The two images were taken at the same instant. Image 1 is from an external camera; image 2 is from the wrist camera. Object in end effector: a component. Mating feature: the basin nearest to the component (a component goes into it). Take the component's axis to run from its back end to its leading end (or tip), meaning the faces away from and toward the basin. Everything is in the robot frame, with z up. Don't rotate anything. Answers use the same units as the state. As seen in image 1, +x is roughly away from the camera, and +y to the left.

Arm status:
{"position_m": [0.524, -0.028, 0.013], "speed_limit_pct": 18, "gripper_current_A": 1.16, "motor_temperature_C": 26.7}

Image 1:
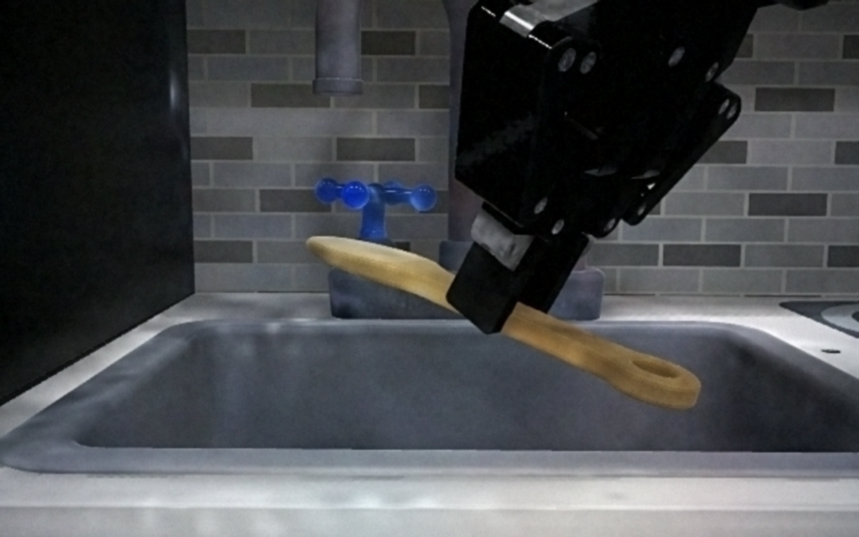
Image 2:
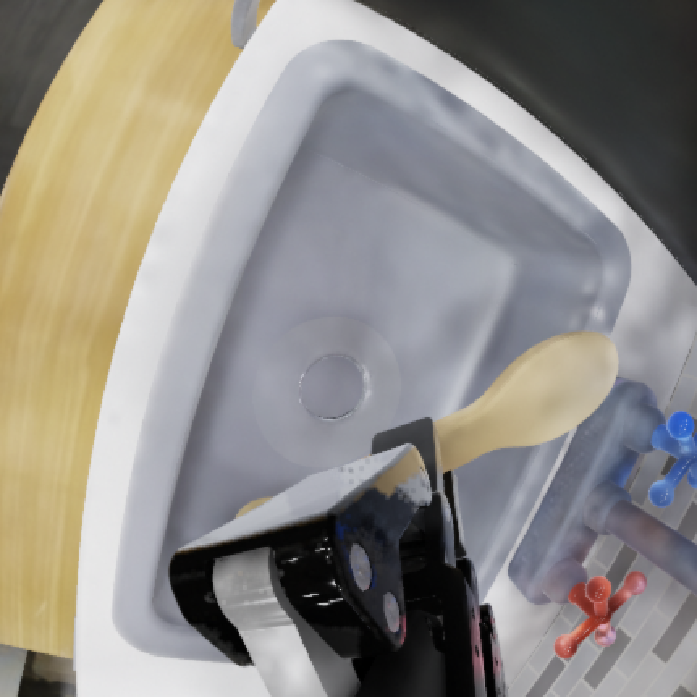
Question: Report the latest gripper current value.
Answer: 1.16 A
